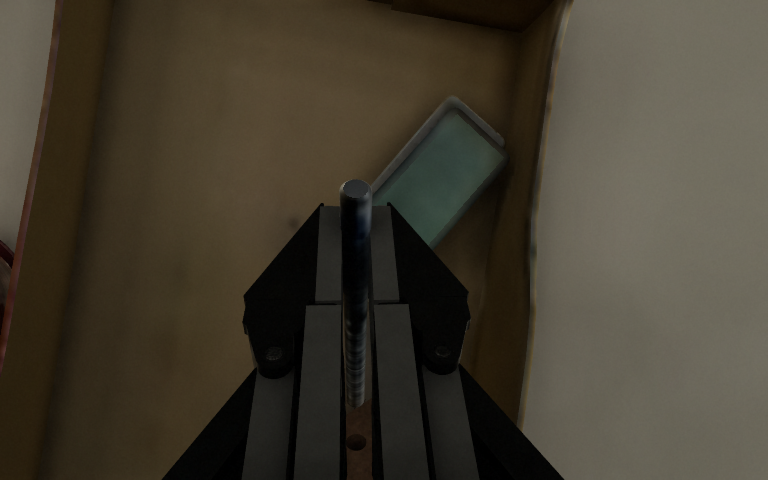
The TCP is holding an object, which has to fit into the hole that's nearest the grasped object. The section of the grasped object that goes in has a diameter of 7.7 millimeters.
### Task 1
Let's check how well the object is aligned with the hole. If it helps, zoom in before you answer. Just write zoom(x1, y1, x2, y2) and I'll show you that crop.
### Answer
zoom(290, 290, 460, 460)
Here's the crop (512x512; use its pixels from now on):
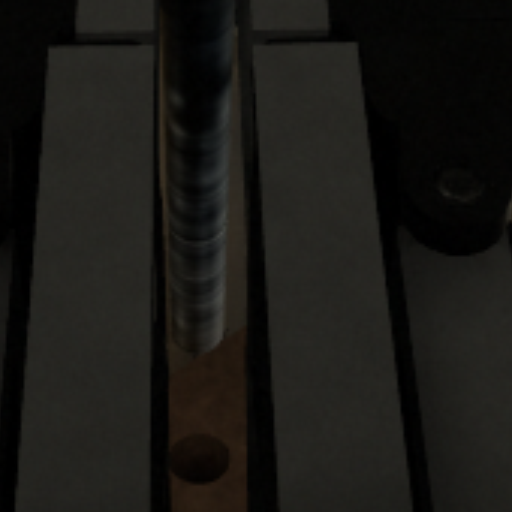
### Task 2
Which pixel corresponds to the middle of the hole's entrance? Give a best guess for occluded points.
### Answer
(199, 458)
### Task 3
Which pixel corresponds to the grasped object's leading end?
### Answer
(197, 330)
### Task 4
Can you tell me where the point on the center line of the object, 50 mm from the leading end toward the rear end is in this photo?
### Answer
(197, 172)
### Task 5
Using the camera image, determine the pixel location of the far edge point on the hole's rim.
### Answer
(199, 433)
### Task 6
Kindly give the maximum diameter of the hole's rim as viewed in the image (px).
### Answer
61 px
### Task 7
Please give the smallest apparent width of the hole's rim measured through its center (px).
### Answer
50 px
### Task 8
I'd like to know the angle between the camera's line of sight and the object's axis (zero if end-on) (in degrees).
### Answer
22°
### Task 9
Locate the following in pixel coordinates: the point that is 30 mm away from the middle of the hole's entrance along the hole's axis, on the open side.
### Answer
(199, 308)
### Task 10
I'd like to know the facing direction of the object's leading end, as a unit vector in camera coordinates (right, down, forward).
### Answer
[-0.04, 0.60, 0.80]
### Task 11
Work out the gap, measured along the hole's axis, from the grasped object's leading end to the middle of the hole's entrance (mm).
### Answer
13.4 mm
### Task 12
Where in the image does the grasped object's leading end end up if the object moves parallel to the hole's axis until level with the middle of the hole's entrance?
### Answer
(197, 394)
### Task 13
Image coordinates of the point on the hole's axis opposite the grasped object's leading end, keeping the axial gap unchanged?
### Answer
(199, 393)
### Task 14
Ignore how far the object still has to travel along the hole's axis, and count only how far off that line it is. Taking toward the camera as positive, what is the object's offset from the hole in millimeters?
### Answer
-11.5 mm
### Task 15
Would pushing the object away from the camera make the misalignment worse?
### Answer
Yes
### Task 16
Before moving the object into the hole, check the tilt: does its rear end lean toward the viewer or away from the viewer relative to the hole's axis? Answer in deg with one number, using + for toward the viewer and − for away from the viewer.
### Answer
+21
